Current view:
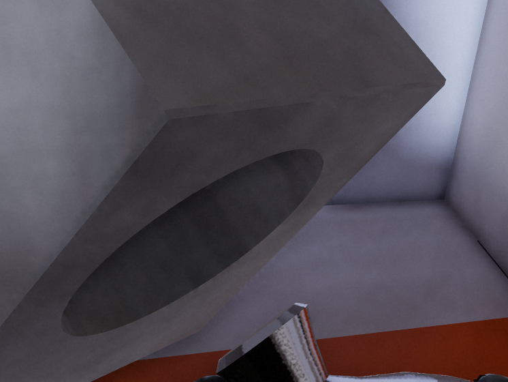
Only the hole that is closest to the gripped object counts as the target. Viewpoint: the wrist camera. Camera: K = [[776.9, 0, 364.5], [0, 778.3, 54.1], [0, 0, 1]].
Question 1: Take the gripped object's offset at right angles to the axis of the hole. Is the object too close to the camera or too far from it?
Too far

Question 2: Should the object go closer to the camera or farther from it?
Closer

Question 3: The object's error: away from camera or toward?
Away from the camera.

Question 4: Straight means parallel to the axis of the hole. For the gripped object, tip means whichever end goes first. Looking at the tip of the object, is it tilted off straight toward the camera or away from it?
Toward

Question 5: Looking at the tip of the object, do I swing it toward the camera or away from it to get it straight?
Away

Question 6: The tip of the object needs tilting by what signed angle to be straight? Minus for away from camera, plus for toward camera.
-10°
